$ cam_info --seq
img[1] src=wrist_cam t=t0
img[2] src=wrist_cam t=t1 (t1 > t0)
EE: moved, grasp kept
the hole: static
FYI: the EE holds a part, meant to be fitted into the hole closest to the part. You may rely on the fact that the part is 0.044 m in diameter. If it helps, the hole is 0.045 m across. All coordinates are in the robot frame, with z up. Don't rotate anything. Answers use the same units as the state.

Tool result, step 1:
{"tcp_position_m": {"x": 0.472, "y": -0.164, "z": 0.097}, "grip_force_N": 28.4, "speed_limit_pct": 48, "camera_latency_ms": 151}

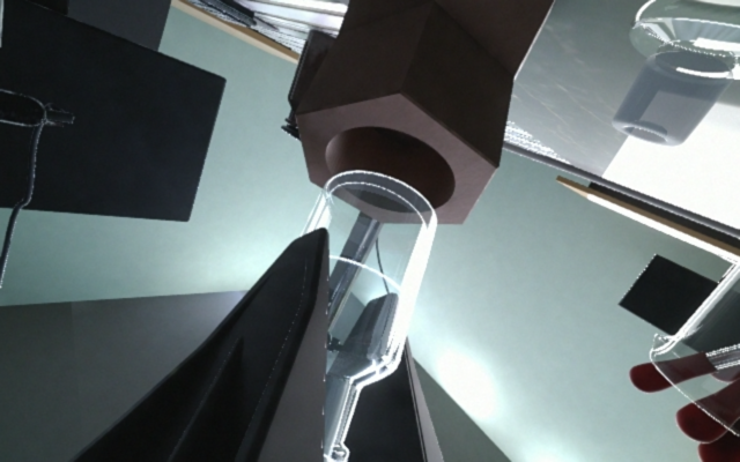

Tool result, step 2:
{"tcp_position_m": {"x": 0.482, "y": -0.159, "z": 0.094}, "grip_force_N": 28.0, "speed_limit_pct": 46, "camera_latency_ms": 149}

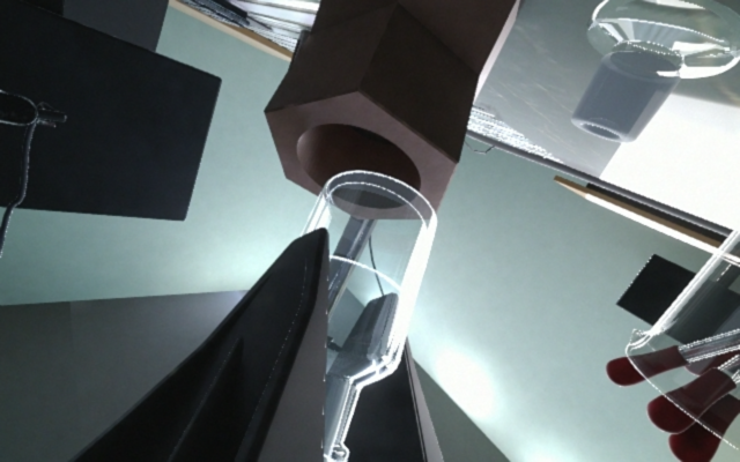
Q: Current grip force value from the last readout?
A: 28.0 N

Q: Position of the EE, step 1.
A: {"x": 0.472, "y": -0.164, "z": 0.097}
